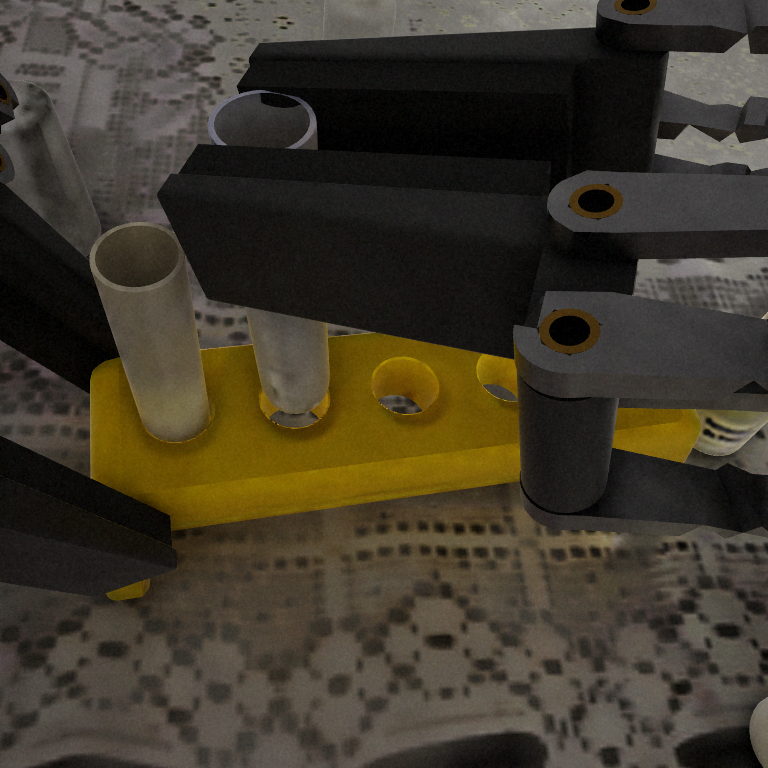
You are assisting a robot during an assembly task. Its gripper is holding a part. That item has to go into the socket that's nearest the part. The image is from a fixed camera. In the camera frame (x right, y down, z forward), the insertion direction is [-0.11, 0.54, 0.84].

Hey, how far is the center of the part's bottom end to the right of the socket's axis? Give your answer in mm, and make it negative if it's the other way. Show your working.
Leading end at [297, 393], socket at [294, 397]
Gap along the axis ≈ 1.4 mm
Pushed straight in, it lands at [297, 396]
Its miss has a component of 2.3 px to the right
Scale that way ≈ 4.22 px/mm
Offset = 2.3 / 4.22 = 0.5 mm
Final answer: 0.5

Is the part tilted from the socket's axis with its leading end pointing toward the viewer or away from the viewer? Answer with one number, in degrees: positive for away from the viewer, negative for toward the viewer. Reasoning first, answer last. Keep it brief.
If it were straight, the part would be seen about 32° from end-on
It's seen about 34° from end-on
Its top leans 34 - 32 = 2° away from the viewer, so its leading end points toward the viewer
Final answer: -2

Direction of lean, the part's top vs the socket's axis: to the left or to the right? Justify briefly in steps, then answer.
Leading end at [297, 393]
50 mm back along its center line: [277, 241]
If it were straight, that would be at [302, 249]
The difference has a component of 25.2 px to the left
At about 5.49 px/mm, that's 25.2 / 5.49 = 4.6 mm
Its top leans asin(4.6 / 50) = 5° that way, so its leading end points to the right
Final answer: left

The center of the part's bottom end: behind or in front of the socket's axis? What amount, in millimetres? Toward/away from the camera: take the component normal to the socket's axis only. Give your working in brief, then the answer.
Leading end at [297, 393], socket at [294, 397]
Gap along the axis ≈ 1.4 mm
Pushed straight in, it lands at [297, 396]
Its miss has a component of 0.7 px away from the viewer
Scale that way ≈ 3.57 px/mm
Offset = 0.7 / 3.57 = 0.2 mm
Final answer: 0.2 mm behind
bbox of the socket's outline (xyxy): [260, 369, 328, 426]
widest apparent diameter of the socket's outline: 68 px
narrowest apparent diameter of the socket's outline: 57 px
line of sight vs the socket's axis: 32 deg
